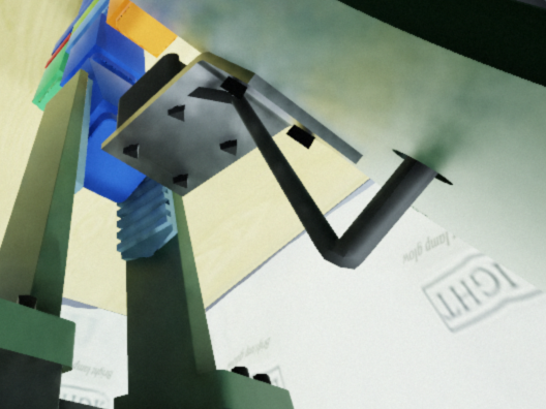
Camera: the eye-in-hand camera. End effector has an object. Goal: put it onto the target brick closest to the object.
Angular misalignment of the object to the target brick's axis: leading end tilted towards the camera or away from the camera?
Away

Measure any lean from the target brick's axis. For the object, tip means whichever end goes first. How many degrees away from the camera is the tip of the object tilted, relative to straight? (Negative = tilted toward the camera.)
11.1°

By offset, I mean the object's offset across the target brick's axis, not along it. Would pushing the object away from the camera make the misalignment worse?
No

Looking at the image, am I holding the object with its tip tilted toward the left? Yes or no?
Yes

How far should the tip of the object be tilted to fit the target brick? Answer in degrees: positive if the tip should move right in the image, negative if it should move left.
+12.5°

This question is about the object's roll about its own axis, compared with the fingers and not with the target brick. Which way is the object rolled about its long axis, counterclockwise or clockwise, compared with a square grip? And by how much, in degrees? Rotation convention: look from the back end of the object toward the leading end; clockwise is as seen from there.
Counterclockwise, 0.5°
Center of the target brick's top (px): (101, 87)
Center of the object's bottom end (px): (96, 102)
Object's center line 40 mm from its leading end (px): (112, 157)
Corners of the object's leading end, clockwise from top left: (88, 56), (144, 92), (102, 143), (46, 113)
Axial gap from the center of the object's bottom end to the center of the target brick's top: 17.4 mm
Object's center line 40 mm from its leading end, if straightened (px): (85, 173)
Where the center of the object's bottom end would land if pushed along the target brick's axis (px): (99, 80)
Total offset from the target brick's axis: 4.2 mm
